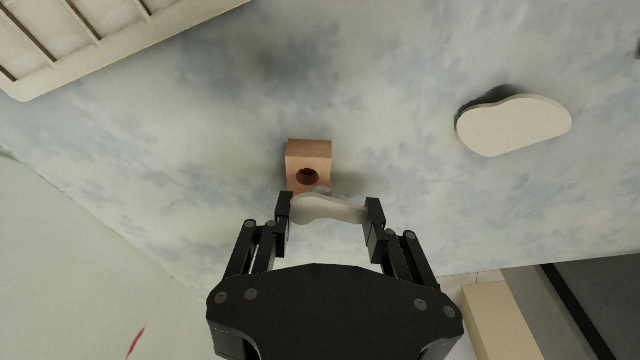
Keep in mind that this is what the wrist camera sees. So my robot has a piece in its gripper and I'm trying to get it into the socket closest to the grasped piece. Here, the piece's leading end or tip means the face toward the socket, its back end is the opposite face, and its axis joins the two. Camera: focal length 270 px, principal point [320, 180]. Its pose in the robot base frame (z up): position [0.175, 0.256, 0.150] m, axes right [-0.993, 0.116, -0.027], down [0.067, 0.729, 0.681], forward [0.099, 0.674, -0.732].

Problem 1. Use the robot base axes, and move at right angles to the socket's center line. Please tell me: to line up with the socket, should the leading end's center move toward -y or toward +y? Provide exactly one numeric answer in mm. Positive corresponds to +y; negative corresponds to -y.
-3
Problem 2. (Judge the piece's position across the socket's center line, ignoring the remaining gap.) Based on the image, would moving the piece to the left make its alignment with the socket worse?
No
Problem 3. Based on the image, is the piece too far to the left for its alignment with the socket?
No
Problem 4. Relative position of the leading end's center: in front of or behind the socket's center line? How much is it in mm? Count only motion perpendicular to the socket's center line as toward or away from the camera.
behind, 1 mm
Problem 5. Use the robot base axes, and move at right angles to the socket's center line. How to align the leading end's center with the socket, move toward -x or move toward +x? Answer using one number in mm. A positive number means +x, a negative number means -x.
+9
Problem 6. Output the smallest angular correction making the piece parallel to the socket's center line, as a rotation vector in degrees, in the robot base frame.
[1, 1, 0]
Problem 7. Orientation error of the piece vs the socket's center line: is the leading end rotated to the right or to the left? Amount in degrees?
left, 1°
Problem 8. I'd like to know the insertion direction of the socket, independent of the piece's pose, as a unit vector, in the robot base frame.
[0.00, 0.00, -1.00]
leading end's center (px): [322, 189]
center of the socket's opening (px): [307, 177]
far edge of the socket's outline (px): [306, 185]
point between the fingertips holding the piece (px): [328, 210]
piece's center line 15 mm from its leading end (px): [322, 209]
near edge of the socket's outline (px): [307, 168]
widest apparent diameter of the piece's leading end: 18 px
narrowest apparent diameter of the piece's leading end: 13 px
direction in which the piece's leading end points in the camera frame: [0.01, -0.69, 0.72]
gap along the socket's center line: 9 mm
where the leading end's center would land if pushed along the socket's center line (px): [322, 179]
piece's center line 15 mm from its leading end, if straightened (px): [321, 209]
